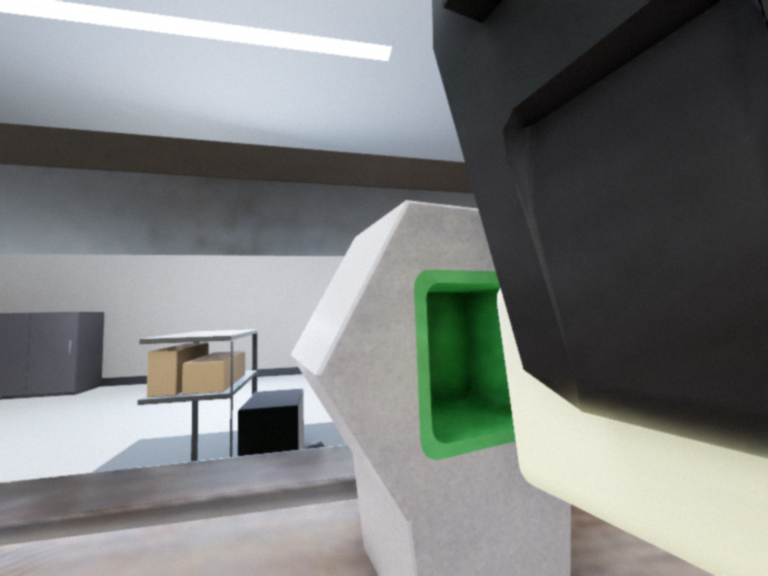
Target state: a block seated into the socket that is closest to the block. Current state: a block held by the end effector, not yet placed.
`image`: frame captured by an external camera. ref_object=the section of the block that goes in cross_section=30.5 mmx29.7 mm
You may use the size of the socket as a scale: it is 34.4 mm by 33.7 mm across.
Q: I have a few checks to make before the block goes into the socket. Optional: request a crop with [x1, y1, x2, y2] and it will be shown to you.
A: [330, 216, 690, 576]
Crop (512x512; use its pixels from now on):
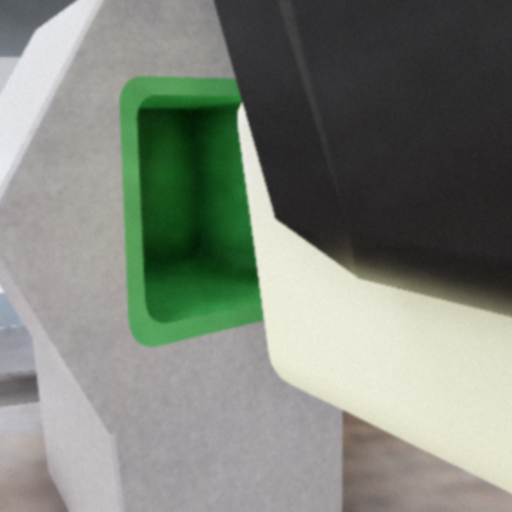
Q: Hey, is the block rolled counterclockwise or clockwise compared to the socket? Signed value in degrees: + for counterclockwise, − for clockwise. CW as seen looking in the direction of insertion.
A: 1
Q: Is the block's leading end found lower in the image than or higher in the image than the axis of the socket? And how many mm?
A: 0.0 mm
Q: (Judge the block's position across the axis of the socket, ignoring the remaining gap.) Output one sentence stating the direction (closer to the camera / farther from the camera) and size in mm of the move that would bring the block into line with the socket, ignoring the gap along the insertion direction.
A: Move it 2.2 mm farther from the camera.
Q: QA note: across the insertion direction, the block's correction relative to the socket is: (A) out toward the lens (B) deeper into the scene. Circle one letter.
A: B
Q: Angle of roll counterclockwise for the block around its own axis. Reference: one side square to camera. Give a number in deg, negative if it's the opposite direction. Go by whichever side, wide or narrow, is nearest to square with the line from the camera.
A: 10
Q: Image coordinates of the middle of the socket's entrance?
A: (229, 200)
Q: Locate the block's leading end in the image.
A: (341, 218)
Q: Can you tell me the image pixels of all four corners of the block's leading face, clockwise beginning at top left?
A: (227, 96), (397, 91), (440, 323), (266, 387)
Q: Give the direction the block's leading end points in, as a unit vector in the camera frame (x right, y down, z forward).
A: [-0.40, 0.16, 0.90]
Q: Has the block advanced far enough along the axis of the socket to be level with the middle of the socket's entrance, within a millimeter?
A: no
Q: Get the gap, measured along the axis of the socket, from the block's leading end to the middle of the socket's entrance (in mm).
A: 21.6
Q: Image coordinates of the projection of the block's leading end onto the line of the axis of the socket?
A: (354, 220)
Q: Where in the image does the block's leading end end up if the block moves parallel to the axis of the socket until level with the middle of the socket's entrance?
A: (219, 198)
